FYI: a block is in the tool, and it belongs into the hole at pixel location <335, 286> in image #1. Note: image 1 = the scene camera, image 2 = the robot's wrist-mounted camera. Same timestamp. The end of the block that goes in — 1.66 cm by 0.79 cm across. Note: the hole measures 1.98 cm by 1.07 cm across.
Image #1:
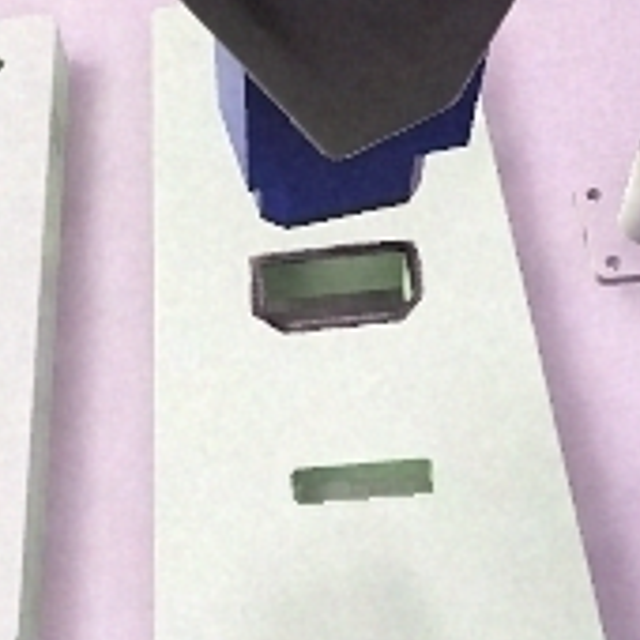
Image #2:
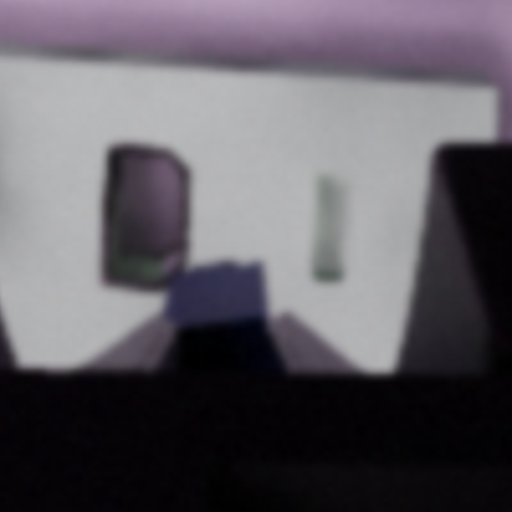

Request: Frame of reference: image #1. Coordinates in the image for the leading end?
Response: (335, 188)

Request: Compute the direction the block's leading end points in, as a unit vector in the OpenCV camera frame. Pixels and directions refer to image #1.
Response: [0.06, 0.52, 0.85]

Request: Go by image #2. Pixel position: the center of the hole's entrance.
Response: (146, 218)

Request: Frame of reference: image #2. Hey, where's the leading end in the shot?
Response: (229, 327)

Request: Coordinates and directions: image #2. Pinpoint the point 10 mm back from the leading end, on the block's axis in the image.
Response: (228, 359)

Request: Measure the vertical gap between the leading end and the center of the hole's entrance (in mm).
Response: 33.9

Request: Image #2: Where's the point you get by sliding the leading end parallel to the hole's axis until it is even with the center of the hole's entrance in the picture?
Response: (231, 227)

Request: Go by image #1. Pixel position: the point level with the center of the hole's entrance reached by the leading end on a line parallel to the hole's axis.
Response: (342, 371)

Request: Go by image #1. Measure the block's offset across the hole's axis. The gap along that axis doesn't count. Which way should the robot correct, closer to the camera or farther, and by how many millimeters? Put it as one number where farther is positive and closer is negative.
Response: +13.6 mm

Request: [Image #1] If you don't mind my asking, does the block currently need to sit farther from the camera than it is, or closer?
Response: farther

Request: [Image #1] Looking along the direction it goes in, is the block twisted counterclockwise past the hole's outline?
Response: Yes.

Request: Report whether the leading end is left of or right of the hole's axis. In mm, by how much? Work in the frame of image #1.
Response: 0.4 mm right
